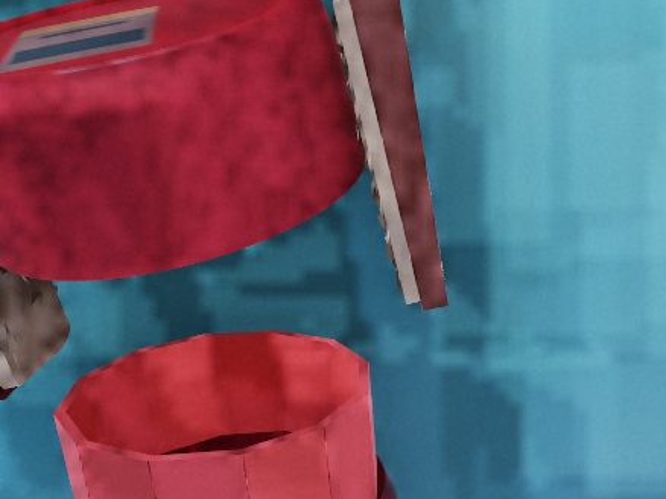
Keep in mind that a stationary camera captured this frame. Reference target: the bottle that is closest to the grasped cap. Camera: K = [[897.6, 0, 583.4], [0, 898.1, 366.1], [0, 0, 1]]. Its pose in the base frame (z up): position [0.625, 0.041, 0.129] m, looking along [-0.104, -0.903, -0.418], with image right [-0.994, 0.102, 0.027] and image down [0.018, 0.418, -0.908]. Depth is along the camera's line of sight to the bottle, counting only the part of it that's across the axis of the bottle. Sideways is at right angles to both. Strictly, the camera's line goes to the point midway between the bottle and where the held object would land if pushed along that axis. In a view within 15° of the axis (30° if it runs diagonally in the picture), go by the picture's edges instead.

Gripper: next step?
Tilt the grasped cap's top 11° to the right and 6° further from the camera, pivoting on its bottom. Shift the grasped cap 3 mm nearer to the camera. Then push it straight on.

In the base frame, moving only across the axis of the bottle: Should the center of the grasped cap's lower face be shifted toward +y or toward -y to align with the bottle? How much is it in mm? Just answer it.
+y, 2 mm

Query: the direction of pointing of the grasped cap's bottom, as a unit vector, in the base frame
[-0.15, -0.16, -0.98]

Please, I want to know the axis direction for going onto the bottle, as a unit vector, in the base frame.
[0.00, 0.00, -1.00]

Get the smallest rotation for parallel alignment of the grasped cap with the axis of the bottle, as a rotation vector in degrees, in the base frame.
[9, -9, 0]

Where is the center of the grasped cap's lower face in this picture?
(187, 191)

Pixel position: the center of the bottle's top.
(221, 385)

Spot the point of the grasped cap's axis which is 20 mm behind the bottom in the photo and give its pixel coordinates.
(127, 39)

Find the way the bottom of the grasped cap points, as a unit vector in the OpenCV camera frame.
[0.11, 0.82, 0.57]

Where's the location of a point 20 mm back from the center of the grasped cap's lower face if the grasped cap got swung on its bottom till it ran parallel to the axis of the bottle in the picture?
(161, 33)

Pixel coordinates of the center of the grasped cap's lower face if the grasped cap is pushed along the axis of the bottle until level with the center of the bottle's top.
(216, 379)
